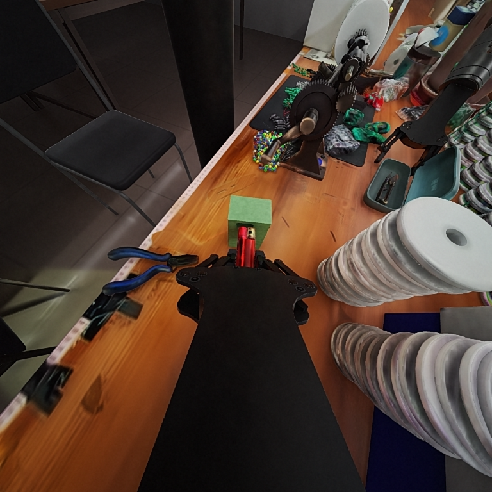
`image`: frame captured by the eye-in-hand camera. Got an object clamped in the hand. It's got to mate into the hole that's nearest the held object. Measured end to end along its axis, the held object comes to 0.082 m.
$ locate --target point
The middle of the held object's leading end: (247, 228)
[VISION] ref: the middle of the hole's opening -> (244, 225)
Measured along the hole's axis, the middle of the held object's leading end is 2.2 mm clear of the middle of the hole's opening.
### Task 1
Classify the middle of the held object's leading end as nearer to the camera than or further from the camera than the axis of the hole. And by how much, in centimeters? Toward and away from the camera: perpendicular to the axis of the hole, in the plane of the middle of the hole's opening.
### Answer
Unclear from this view: somewhere between 0.50 cm nearer and 0.50 cm further. A closer look or another angle would help.
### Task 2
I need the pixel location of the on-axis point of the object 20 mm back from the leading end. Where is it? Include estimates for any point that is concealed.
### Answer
(246, 243)
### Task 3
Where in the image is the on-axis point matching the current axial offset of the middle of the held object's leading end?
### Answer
(244, 227)
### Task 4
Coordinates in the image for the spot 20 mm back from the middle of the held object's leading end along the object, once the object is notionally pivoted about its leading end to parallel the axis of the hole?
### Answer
(246, 243)
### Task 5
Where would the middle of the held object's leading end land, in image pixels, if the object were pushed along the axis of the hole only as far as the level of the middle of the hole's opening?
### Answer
(247, 226)
